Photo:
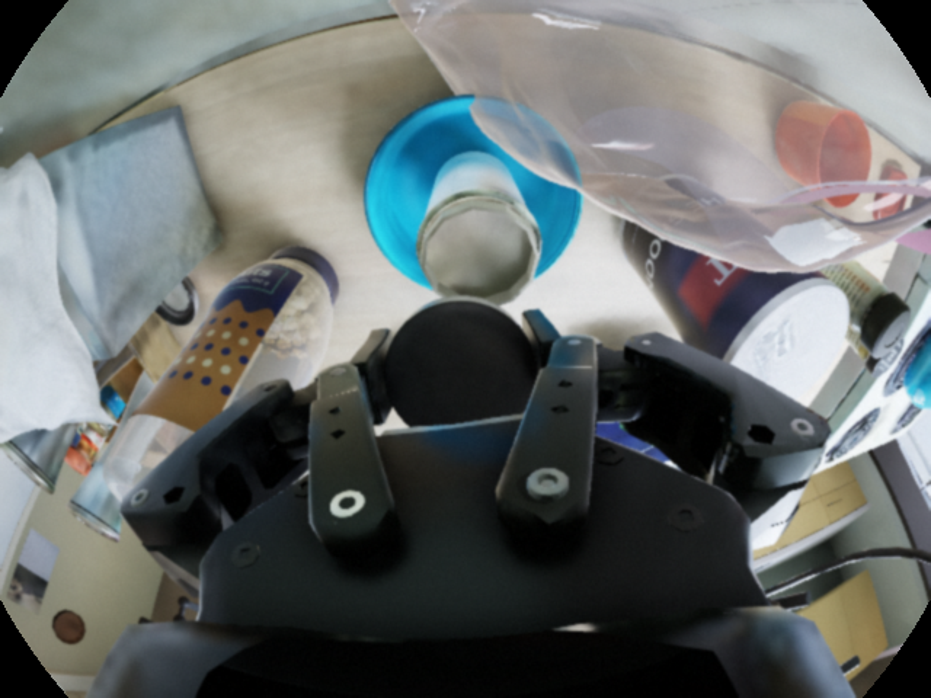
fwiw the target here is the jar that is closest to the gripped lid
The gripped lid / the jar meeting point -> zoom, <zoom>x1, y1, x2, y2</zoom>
<zoom>220, 150, 570, 500</zoom>
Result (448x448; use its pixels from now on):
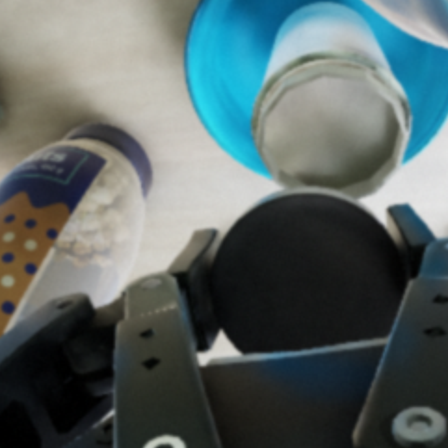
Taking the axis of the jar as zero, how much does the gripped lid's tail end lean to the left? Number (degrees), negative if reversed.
-1
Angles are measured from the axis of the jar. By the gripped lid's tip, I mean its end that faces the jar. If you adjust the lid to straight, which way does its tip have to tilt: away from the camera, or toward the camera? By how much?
Toward the camera, 26 degrees
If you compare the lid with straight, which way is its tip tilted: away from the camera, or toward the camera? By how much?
Away from the camera, 26 degrees
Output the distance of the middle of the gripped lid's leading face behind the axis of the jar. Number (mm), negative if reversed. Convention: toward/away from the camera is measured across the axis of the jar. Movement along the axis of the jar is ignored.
25.7
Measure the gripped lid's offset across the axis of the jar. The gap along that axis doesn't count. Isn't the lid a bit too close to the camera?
No
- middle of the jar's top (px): (332, 143)
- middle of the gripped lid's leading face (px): (308, 277)
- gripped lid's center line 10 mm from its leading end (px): (307, 289)
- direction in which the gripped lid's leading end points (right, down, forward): [0.00, -0.26, 0.97]
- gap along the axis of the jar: 28.7 mm
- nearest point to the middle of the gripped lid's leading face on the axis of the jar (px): (336, 198)
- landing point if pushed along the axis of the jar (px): (309, 215)
